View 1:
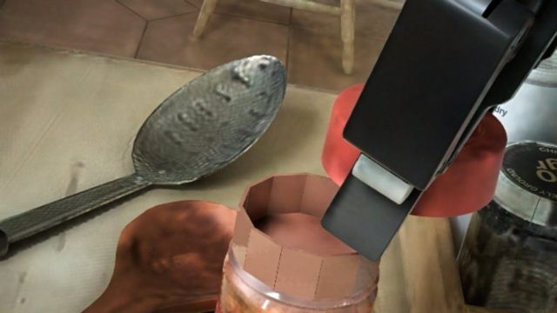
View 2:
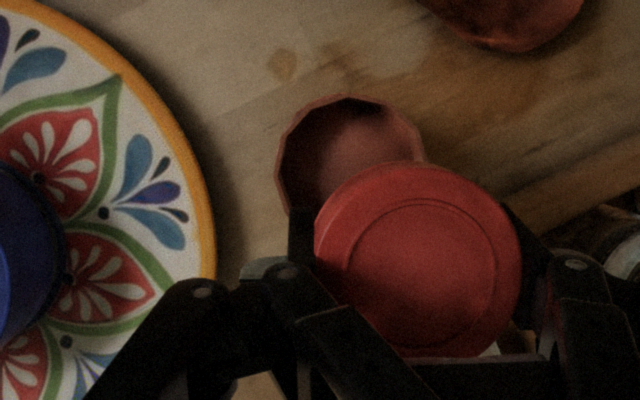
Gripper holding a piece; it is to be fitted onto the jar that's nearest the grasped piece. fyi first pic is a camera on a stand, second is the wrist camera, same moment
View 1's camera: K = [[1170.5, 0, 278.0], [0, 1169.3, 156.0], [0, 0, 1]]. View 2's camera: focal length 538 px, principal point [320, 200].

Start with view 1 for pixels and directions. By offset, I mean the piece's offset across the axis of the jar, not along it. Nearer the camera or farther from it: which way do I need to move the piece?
Nearer the camera.
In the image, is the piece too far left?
No
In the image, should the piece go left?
Yes
